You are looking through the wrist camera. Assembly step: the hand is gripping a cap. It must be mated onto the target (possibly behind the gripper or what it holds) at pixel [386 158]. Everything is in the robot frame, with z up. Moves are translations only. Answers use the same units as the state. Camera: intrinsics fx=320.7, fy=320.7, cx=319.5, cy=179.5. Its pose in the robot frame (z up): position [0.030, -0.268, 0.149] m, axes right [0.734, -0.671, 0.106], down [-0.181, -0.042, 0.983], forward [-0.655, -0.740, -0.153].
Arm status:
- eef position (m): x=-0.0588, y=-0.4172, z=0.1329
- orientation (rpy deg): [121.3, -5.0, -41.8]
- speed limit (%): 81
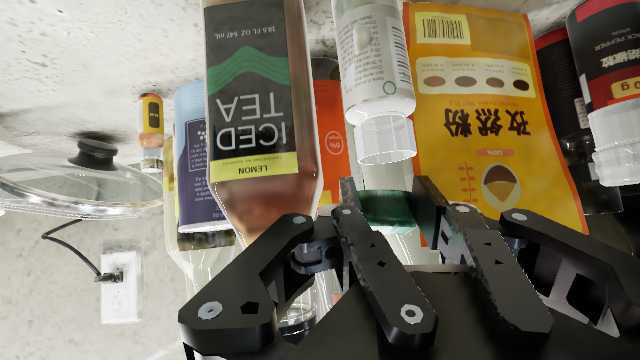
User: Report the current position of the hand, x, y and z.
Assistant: x=-0.0588, y=-0.4172, z=0.1329
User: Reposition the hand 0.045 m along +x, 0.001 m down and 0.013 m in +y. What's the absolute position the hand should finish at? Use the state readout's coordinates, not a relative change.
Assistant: x=-0.0138, y=-0.4042, z=0.1319
